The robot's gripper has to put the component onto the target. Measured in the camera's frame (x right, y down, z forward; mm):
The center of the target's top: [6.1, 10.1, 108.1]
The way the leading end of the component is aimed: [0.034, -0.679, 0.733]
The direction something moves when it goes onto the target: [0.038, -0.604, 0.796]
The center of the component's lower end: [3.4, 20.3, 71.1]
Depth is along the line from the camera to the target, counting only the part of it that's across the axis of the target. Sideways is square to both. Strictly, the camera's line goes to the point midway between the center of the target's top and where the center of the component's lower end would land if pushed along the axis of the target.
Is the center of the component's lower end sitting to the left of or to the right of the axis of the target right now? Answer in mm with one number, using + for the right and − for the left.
-1
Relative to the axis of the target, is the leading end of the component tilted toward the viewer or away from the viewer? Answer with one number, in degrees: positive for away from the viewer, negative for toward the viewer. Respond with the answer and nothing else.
-5.6
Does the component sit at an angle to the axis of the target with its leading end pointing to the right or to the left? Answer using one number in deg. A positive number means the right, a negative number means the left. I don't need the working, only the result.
0.0
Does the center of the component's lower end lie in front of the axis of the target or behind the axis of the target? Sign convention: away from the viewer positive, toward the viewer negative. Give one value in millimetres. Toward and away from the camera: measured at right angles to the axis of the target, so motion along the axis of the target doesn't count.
-14
